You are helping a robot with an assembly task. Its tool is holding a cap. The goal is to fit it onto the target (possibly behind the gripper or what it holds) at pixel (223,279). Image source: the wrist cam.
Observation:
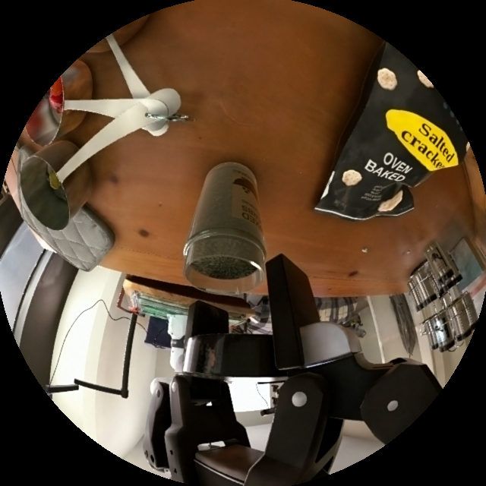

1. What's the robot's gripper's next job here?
Tilt the cap's back end 3° right and 8° away from the camera, pivoting on its leading end. Shift the cap 10 mm left and 4 mm away from the camera. Then push it straight on.
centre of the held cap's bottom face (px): (245, 350)
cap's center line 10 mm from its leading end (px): (244, 374)
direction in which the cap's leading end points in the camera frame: [0.03, -0.67, 0.75]
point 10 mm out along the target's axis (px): (222, 298)
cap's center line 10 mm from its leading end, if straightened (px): (245, 374)
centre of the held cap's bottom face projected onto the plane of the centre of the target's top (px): (243, 275)
